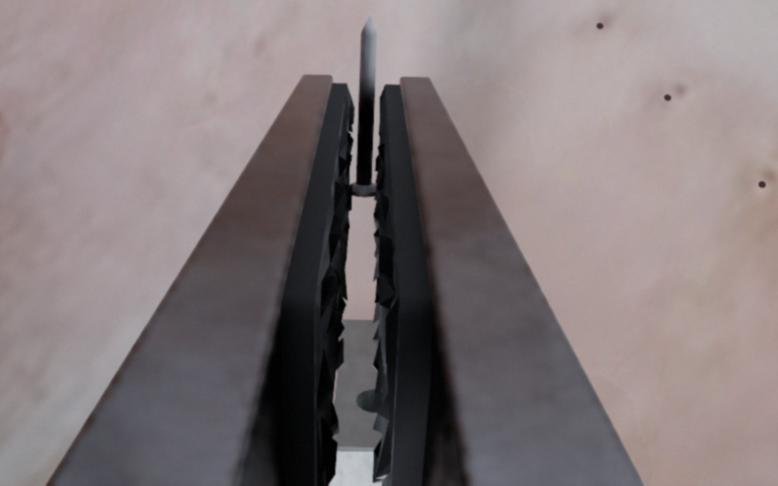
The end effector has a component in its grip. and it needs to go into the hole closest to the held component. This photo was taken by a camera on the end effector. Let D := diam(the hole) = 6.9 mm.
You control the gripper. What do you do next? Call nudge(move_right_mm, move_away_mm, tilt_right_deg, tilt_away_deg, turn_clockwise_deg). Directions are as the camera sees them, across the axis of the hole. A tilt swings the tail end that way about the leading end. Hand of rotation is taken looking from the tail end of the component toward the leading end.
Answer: nudge(2.5, 13.7, -1, 0, 0)

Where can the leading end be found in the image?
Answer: (363, 192)

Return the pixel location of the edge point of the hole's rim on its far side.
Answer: (375, 389)

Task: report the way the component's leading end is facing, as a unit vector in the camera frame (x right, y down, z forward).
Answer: [-0.03, 0.97, 0.23]

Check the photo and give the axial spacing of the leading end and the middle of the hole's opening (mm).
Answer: 41

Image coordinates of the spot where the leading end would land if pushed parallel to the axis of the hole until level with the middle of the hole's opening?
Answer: (358, 453)

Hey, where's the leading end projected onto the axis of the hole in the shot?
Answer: (381, 168)
